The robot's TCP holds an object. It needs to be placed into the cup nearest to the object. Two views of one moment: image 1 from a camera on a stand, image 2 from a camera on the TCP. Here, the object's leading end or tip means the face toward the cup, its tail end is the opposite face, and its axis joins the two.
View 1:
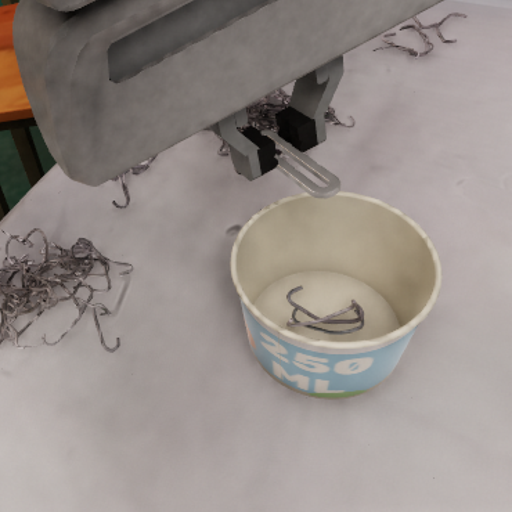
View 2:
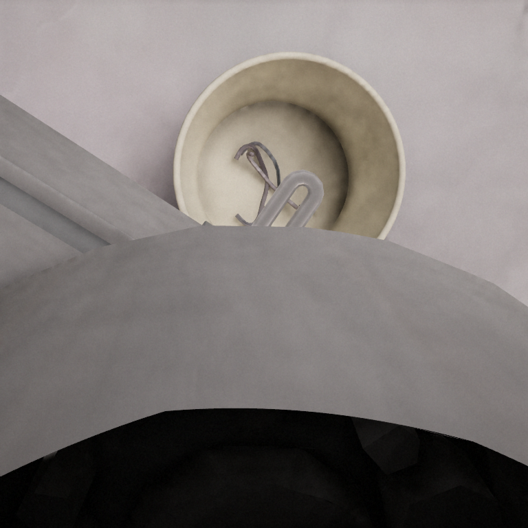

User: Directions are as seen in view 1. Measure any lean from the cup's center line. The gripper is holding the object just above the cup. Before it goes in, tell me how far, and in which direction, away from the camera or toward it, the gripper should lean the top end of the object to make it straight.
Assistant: 4 degrees, toward the camera
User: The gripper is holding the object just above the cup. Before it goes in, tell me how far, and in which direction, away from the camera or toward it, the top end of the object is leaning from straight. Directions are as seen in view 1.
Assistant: 4 degrees, away from the camera
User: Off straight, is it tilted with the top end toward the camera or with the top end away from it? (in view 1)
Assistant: Top away
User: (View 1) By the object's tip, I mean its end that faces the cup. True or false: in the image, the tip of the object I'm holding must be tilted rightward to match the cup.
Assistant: False
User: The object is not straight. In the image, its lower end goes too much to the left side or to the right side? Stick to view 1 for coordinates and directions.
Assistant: right
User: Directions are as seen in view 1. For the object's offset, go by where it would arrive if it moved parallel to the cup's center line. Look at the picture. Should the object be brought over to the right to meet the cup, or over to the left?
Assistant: right
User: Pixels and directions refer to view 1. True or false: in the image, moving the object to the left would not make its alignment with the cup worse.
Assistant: False
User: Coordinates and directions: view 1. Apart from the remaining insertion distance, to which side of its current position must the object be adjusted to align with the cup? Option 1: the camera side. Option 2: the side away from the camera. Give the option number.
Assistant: 1
